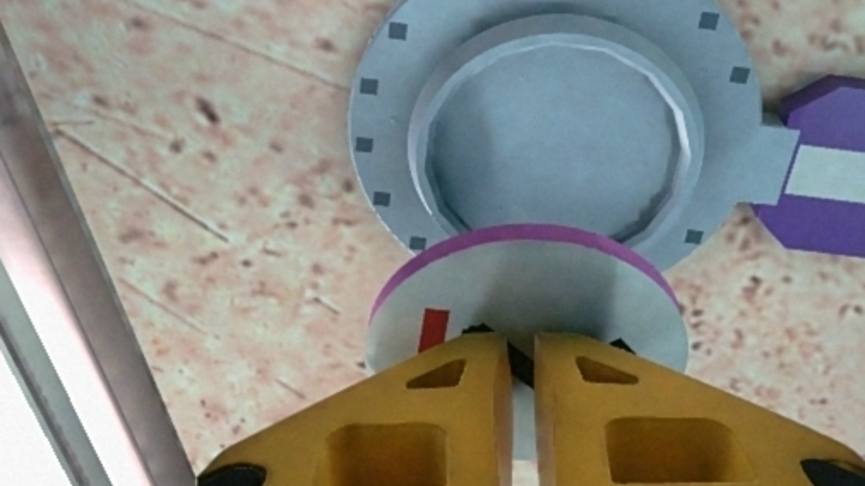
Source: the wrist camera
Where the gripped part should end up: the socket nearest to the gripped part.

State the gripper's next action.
Tilt the gripped part's rear end 6.0° nearer to the camera, pivoting on its leading end. Move the gripped part 6.5 mm to the right and 6.0 mm nearer to the camera. Then slide it straight in.

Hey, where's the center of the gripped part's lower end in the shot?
(525,339)

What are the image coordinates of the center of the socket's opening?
(556,163)

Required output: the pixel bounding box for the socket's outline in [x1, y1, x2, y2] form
[429, 47, 686, 265]

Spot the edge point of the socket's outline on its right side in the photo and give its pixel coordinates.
(687,154)

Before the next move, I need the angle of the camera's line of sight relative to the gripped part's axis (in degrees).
51.2°

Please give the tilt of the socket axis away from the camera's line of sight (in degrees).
32.9°

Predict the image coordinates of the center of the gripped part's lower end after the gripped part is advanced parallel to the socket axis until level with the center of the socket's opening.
(519,196)
